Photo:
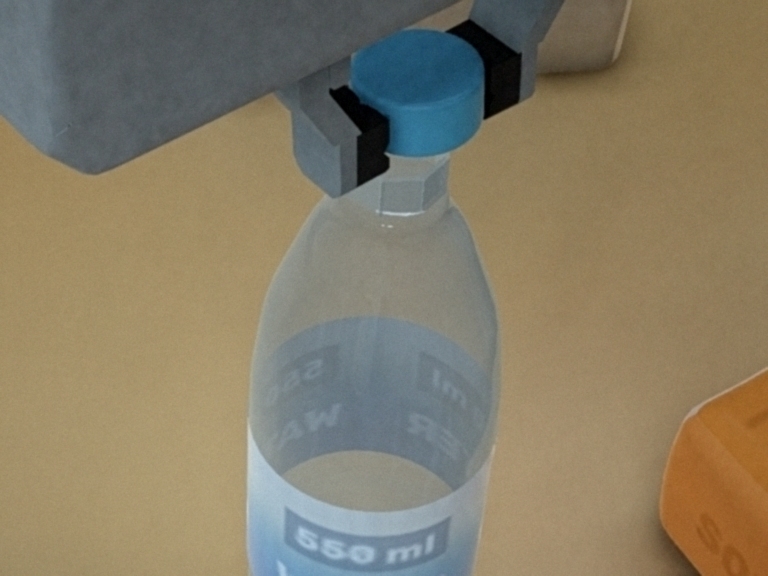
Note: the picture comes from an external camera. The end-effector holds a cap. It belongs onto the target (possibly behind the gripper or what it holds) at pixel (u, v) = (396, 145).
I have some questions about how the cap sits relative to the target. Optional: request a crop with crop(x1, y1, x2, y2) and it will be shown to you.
crop(280, 0, 550, 270)
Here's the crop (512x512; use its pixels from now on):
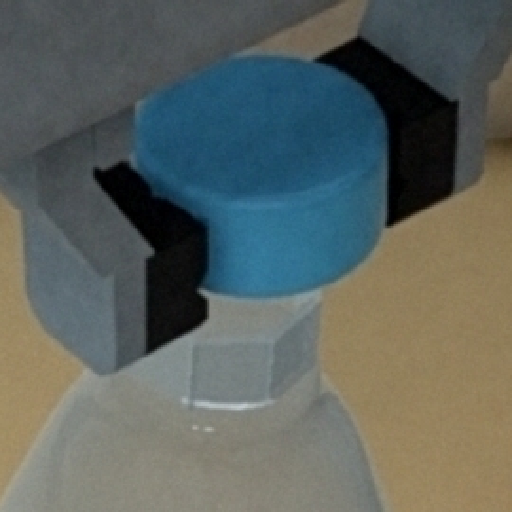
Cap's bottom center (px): [260, 223]
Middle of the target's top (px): [221, 275]
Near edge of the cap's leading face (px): [252, 302]
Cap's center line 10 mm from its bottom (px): [259, 158]
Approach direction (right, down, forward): [-0.06, 0.68, 0.74]
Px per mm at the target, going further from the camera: 5.6
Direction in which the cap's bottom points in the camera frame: [0.02, 0.73, 0.68]
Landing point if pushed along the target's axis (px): [258, 243]
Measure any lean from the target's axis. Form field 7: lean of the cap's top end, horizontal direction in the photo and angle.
Left, 5°
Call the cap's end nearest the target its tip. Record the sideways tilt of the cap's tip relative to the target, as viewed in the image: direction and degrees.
Right, 5°
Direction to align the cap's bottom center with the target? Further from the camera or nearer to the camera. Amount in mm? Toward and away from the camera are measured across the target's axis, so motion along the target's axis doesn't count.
6.4 mm nearer
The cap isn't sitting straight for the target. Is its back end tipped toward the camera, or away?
Away
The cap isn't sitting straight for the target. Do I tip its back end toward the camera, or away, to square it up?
Toward
